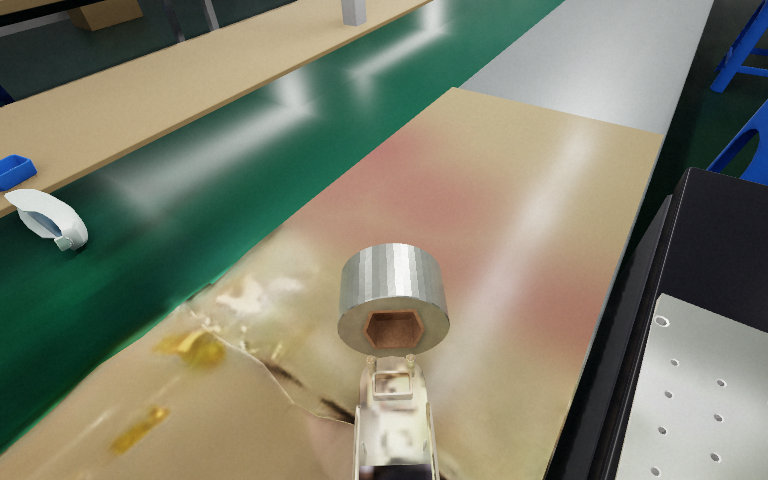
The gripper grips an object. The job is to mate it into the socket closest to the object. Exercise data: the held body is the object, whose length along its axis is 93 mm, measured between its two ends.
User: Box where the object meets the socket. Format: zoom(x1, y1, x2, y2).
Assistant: zoom(260, 90, 650, 480)
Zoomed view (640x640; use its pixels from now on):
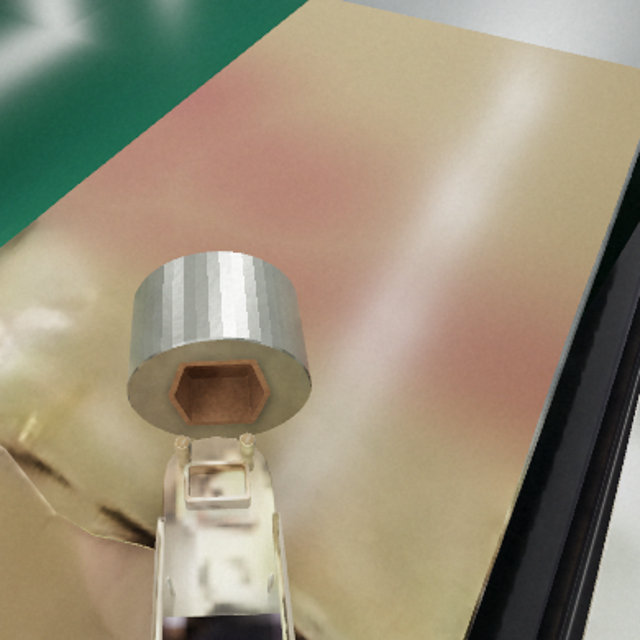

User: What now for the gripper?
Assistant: Shift the object 1.6 mm to the right and 22.0 mm away from the viewer. Then slide it straight in.

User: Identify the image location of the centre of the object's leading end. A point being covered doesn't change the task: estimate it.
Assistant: x=215, y=438

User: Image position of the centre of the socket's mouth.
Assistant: x=219, y=394

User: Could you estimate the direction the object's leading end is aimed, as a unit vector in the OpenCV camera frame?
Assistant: [-0.02, -0.72, 0.69]

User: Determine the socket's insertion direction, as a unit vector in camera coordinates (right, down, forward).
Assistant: [-0.02, -0.70, 0.71]

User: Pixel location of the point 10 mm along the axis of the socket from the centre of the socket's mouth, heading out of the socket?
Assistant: x=220, y=422

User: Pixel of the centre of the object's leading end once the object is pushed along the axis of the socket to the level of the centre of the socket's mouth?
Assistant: x=212, y=355
